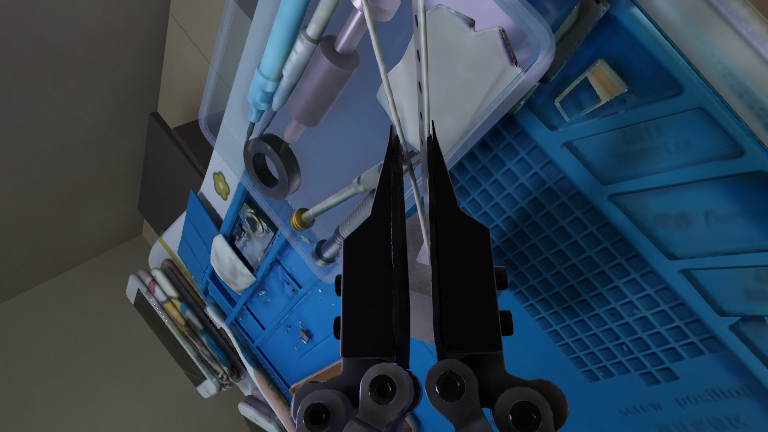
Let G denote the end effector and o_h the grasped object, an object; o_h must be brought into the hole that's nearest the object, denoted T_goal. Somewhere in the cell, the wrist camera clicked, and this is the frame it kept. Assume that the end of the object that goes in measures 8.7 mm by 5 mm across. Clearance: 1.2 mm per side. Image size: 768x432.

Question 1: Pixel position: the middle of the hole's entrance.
(431, 250)
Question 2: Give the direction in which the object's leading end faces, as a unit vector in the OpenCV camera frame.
[0.17, 0.72, 0.67]
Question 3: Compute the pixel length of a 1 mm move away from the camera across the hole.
2.5
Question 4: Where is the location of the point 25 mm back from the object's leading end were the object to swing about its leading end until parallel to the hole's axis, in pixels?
(425, 203)
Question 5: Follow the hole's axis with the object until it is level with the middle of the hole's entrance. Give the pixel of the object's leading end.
(430, 250)
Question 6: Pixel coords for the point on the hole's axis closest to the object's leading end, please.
(430, 247)
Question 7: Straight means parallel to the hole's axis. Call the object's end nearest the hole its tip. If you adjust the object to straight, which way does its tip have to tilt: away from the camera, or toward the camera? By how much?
Away from the camera, 12 degrees
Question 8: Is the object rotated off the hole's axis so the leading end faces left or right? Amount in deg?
right, 2°
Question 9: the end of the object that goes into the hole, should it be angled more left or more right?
left
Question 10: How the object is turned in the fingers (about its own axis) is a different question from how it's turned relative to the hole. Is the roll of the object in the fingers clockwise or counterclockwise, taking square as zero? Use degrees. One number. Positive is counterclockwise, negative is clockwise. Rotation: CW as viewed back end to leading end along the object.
12
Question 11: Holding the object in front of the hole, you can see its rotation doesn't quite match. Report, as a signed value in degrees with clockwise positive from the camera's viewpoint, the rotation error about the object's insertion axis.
-33 degrees
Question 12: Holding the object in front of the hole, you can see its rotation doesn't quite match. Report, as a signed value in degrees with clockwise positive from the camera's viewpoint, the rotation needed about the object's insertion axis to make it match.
+33 degrees
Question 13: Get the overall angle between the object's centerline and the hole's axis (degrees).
12°
